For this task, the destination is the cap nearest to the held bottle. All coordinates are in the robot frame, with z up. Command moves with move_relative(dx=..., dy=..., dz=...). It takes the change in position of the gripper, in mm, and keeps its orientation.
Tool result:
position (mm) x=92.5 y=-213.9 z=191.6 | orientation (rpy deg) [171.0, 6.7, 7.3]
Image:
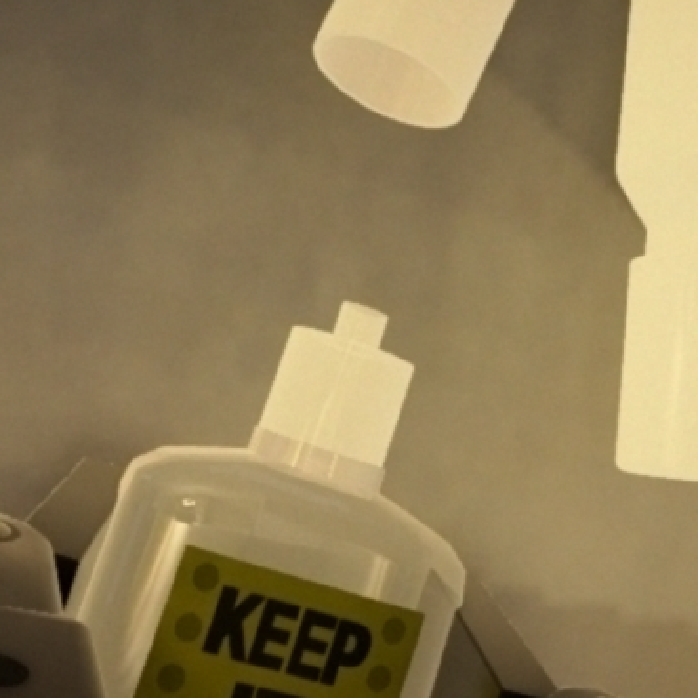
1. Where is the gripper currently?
x=92.5 y=-213.9 z=191.6

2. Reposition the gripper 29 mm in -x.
move_relative(dx=-29.0, dy=0.0, dz=0.0)
